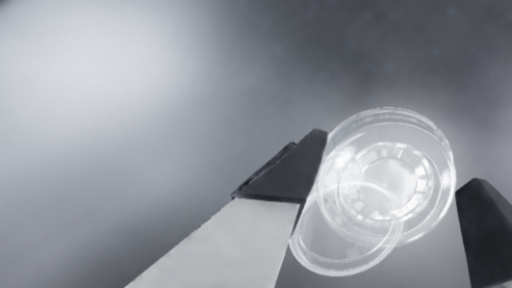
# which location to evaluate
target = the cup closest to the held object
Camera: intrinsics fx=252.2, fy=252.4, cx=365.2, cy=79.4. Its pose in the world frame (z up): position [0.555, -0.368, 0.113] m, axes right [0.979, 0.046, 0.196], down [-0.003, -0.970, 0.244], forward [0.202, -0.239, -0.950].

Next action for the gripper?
Tilt the held object's rear end 5 deg right and 4 deg farther from the camera, pivoting on its leading end. Shift the held object 17.0 mm left and 23.1 mm farther from the camera. Then slide it straight on.
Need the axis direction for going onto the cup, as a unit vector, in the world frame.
[0.00, 0.00, -1.00]
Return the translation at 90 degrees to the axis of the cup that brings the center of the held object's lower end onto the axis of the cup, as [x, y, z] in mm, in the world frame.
[-10.2, -26.8, 0.0]
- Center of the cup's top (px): (349, 230)
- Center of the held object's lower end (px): (384, 176)
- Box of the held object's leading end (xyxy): [312, 107, 453, 237]
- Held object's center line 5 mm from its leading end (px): (387, 185)
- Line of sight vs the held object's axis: 34 deg
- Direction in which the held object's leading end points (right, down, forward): [-0.09, -0.21, 0.97]
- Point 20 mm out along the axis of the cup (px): (357, 285)
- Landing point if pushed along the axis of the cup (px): (379, 165)
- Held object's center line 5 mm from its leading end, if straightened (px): (388, 185)
